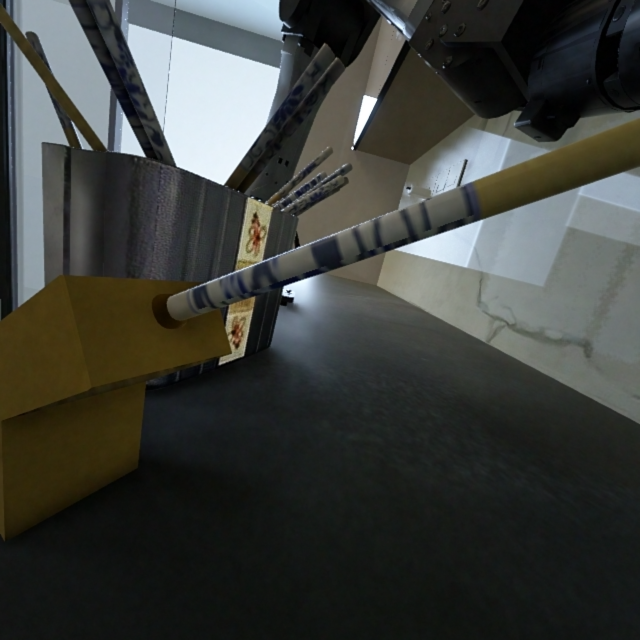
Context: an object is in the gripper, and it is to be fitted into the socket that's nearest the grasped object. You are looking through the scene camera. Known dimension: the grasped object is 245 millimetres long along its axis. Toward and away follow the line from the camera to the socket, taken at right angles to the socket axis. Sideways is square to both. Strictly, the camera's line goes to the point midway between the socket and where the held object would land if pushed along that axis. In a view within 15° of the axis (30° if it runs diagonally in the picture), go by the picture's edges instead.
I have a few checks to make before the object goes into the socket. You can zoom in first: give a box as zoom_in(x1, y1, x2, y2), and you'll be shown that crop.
zoom_in(110, 250, 260, 400)
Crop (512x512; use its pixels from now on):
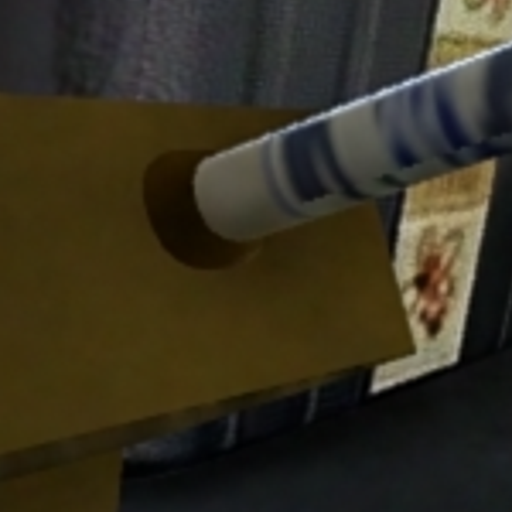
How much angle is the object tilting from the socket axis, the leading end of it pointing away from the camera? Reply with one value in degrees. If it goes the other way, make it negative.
-5
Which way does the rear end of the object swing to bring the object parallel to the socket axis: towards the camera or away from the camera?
Towards
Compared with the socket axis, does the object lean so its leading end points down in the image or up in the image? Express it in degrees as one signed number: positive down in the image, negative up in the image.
-4
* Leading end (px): (226, 200)
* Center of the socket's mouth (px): (206, 208)
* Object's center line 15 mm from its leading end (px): (384, 144)
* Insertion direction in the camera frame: [-0.85, 0.28, 0.44]
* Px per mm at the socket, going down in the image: 13.5
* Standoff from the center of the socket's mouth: 3 mm
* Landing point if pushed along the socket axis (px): (205, 211)
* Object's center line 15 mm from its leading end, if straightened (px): (365, 135)
